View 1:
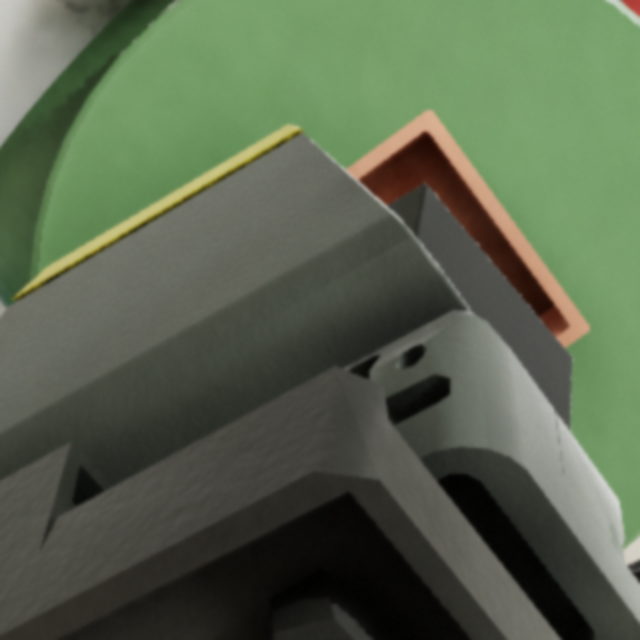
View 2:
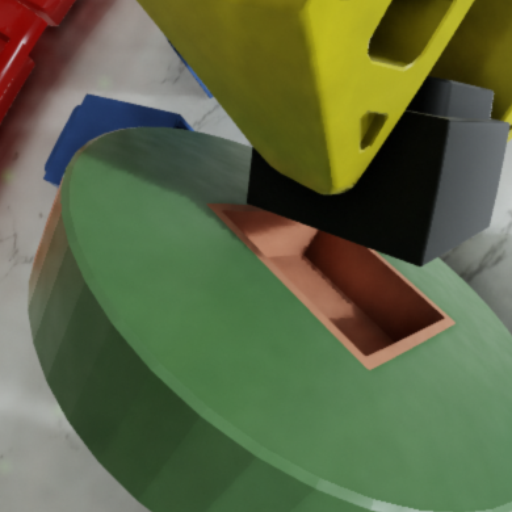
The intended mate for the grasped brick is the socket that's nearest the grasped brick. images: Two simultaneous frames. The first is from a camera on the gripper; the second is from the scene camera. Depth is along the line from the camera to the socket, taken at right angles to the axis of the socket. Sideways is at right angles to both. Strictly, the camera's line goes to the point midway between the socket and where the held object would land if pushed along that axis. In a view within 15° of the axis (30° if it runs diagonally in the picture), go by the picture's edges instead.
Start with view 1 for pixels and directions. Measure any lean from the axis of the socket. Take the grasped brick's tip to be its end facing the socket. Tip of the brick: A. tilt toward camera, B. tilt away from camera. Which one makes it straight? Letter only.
B
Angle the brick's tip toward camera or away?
away
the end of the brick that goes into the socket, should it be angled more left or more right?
left
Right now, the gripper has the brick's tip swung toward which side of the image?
Right
